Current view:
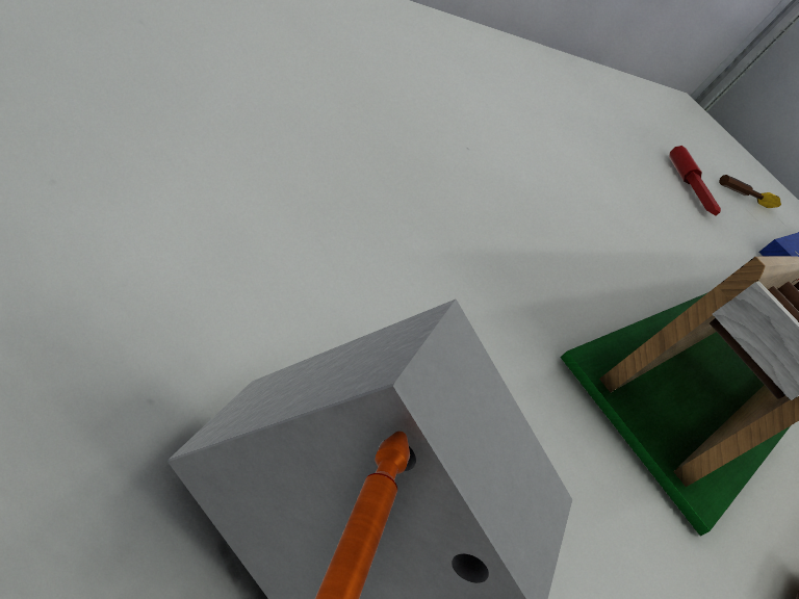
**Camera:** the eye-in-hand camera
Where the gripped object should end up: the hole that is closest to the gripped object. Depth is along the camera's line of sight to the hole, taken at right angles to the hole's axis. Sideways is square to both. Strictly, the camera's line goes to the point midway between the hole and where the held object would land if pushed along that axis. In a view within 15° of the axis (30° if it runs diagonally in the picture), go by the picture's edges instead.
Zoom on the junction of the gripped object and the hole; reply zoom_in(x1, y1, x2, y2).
zoom_in(200, 329, 470, 599)
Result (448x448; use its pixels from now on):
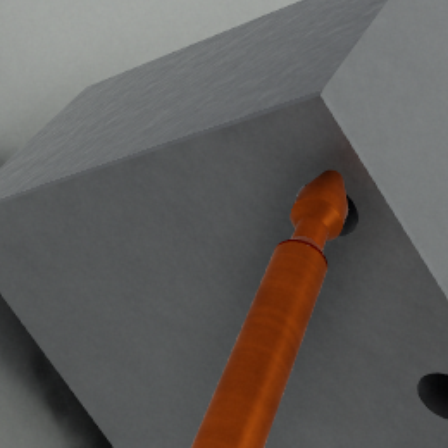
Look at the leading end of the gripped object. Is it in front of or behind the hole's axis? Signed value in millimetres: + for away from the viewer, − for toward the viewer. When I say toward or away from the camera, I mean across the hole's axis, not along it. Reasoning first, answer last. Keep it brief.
Leading end at [333, 176], hole at [327, 209]
Gap along the axis ≈ 1.6 mm
Pushed straight in, it lands at [339, 166]
Its miss has a component of 42.4 px toward the viewer
Scale that way ≈ 7.12 px/mm
Offset = 42.4 / 7.12 = 6.0 mm
=> -6.0
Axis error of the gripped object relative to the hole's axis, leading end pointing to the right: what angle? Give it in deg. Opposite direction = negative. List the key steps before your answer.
Leading end at [333, 176]
20 mm back along its center line: [271, 335]
If it were straight, that would be at [239, 324]
The difference has a component of 33.3 px to the right
At about 12.33 px/mm, that's 33.3 / 12.33 = 2.7 mm
Its rear end leans asin(2.7 / 20) = 8° that way, so its leading end points to the left
=> -8
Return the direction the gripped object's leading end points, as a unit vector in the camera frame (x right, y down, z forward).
[0.25, -0.47, 0.85]
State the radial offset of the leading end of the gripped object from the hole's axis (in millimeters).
6.1 mm
